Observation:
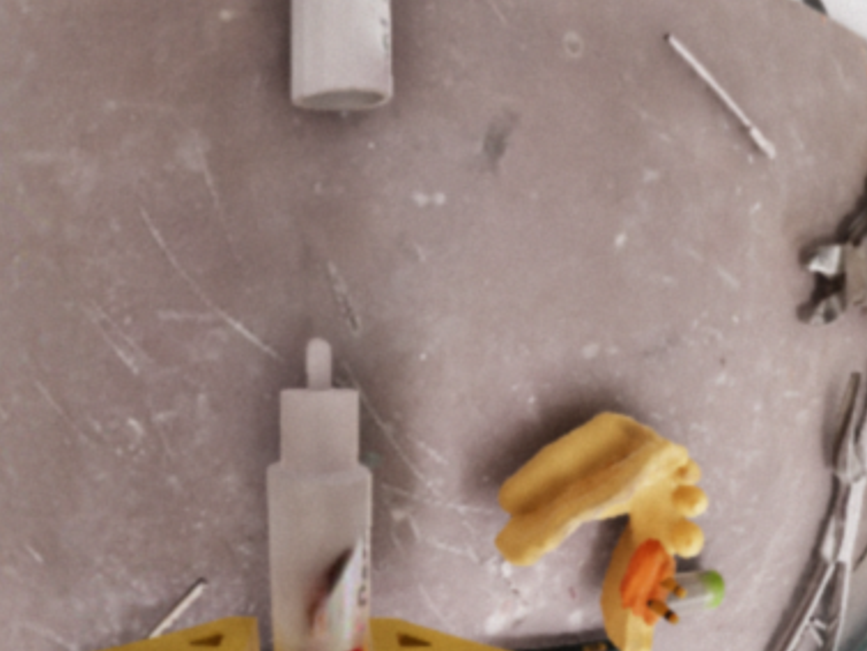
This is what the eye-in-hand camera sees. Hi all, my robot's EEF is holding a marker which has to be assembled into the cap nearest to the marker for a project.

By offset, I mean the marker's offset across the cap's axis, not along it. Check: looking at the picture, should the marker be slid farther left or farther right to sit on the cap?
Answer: Farther right
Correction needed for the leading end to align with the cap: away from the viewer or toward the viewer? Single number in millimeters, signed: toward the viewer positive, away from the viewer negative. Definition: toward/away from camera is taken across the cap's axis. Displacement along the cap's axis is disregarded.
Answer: -7.3
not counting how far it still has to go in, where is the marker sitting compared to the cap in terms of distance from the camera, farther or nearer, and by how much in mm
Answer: nearer, 7.3 mm
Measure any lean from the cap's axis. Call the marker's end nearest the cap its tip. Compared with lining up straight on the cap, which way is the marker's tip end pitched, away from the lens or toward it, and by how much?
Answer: Away from the lens, 12.7°
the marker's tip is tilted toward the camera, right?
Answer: no
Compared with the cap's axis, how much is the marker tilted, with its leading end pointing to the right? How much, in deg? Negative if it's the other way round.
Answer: -1.0
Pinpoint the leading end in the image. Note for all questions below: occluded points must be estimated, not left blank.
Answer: x=318, y=337
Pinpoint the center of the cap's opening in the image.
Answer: x=341, y=99
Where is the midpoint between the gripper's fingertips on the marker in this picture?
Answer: x=312, y=635
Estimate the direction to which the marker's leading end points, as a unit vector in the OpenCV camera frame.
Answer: [-0.01, -1.00, -0.03]
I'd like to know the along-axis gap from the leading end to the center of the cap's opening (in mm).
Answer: 35.3 mm
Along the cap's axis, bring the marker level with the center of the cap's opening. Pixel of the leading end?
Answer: x=318, y=88
